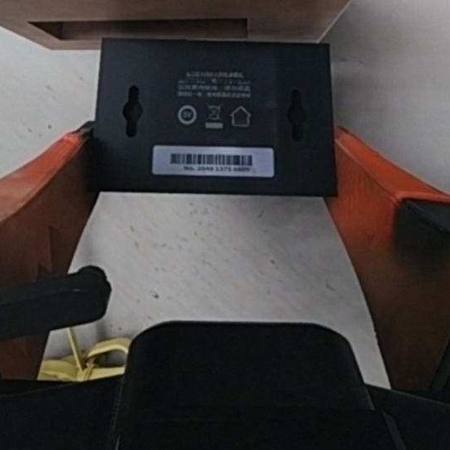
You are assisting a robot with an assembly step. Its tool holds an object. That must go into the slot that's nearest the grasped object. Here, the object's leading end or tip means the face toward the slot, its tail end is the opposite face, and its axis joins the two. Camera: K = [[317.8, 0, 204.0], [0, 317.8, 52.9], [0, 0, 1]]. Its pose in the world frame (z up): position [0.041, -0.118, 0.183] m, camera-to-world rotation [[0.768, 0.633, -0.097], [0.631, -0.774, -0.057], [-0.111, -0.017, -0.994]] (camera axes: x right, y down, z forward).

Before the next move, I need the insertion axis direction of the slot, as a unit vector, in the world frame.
[-0.62, 0.75, -0.24]

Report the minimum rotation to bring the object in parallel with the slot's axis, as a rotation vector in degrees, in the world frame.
[-3, -2, 0]

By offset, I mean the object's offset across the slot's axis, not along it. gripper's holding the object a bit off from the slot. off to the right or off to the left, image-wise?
to the right

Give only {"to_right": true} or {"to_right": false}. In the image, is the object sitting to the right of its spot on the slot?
{"to_right": true}

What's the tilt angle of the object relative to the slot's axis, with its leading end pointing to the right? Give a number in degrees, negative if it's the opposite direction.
0

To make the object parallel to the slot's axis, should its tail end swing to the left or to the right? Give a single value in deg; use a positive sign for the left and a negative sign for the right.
0

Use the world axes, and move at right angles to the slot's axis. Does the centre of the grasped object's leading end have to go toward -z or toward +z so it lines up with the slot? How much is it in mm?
+z, 4 mm

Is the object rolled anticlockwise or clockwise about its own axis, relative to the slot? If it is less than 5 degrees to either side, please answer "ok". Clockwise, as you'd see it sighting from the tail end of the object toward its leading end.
Clockwise

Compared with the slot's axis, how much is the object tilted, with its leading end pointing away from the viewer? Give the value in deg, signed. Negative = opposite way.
-4

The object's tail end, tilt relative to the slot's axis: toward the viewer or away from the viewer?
Away

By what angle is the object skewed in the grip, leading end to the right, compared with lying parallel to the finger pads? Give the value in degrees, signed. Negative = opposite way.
0
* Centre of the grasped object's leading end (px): (214, 47)
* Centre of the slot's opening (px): (143, 30)
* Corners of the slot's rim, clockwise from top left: (26, 21), (249, 18), (247, 38), (60, 40)
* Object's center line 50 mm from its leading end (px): (212, 181)
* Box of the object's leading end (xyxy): [101, 37, 329, 55]
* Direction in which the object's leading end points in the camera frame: [0.02, -0.98, 0.19]
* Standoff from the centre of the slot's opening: 6 mm
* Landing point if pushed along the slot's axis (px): (214, 33)
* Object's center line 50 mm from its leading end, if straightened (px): (212, 182)
